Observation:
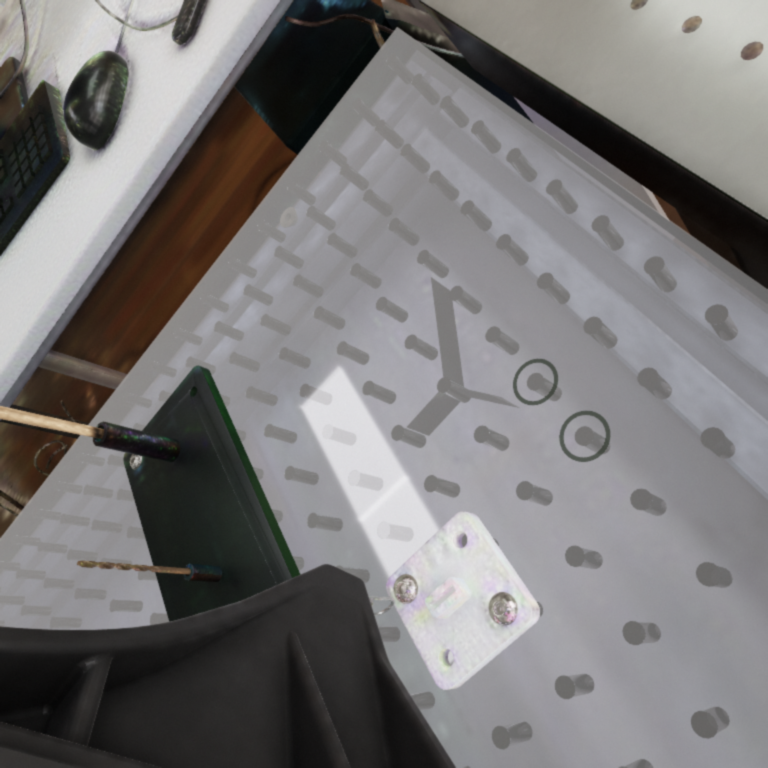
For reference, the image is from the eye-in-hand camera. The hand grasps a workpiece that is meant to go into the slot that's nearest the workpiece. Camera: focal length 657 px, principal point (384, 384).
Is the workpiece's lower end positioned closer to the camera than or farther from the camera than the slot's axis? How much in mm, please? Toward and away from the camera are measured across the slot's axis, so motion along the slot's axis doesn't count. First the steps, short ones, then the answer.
Leading end at (391, 607), slot at (442, 597)
Gap along the axis ≈ 28.5 mm
Pushed straight in, it lands at (448, 609)
Its miss has a component of 6.3 px closer to the camera
Scale that way ≈ 2.83 px/mm
Offset = 6.3 / 2.83 = 2.2 mm
Final answer: 2.2 mm closer
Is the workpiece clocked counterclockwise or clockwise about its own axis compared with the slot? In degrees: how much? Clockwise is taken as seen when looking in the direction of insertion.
0 degrees
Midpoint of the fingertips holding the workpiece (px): (329, 586)
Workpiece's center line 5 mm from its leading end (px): (378, 606)
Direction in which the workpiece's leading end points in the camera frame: [0.68, 0.26, 0.68]
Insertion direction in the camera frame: [0.61, 0.27, 0.75]
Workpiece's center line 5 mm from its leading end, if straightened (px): (379, 606)
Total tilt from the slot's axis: 6 degrees
